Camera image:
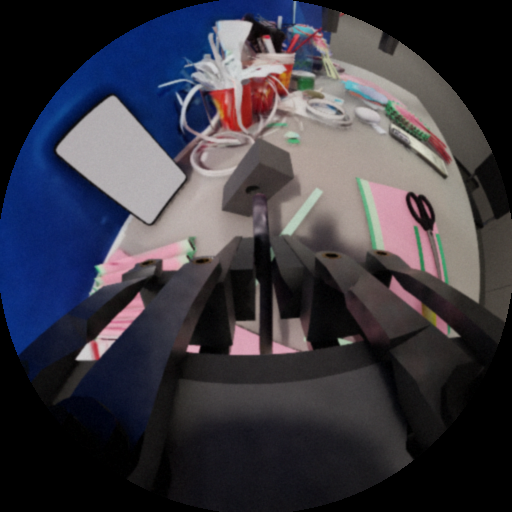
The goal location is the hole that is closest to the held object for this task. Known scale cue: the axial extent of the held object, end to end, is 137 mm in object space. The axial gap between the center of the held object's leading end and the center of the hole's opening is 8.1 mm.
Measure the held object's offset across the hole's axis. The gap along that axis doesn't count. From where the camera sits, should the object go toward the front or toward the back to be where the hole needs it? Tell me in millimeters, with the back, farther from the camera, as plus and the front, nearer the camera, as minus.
+2.7 mm
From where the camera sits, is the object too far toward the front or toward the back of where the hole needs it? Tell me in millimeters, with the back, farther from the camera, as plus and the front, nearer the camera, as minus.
-2.7 mm
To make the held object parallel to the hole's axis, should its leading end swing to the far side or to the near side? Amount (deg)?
1 deg to the near side
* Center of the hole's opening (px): (253, 190)
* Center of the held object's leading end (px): (259, 196)
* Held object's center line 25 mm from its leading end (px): (260, 224)
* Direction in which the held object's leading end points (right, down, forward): [-0.03, -0.95, 0.31]
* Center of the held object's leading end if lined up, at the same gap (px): (253, 198)
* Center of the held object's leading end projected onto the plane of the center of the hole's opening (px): (259, 188)
